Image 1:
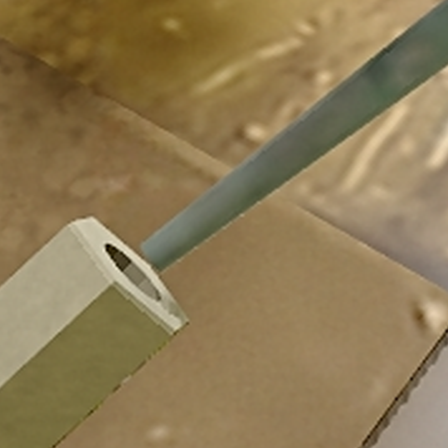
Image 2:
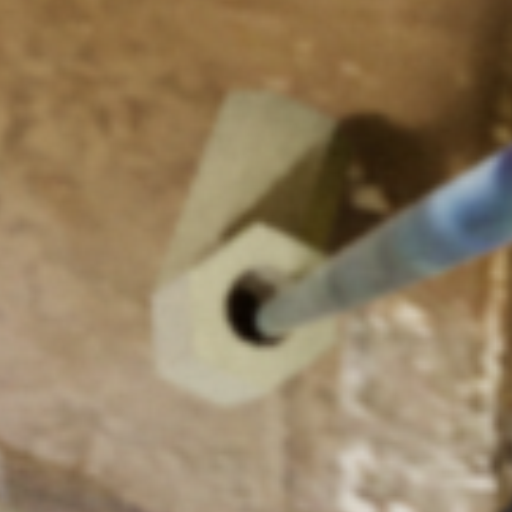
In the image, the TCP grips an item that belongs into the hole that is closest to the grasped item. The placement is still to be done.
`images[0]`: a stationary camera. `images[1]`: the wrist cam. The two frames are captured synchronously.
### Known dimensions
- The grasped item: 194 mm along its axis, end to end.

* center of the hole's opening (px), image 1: (133, 272)
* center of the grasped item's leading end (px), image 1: (151, 259)
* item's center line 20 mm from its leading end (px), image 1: (309, 136)
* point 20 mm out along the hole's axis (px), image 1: (278, 137)
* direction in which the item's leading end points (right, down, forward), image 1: [-0.79, 0.61, -0.03]
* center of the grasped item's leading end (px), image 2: (272, 319)
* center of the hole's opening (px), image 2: (264, 306)
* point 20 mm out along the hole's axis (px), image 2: (297, 289)
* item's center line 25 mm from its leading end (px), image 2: (338, 286)
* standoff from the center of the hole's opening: 3 mm
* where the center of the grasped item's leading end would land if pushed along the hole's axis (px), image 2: (268, 321)
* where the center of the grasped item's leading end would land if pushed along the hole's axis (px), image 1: (132, 276)
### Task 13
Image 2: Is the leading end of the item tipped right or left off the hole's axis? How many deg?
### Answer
5 degrees left
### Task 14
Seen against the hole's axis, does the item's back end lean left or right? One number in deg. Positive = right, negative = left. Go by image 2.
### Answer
5
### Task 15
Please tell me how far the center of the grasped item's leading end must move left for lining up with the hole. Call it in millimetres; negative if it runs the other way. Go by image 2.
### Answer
1
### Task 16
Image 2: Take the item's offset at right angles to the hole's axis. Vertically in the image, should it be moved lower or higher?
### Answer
Higher
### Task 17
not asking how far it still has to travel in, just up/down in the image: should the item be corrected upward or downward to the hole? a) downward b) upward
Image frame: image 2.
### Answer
b
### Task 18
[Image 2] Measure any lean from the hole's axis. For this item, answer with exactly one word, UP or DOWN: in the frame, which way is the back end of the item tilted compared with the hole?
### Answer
UP
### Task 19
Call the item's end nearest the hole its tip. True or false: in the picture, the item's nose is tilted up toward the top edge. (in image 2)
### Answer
False
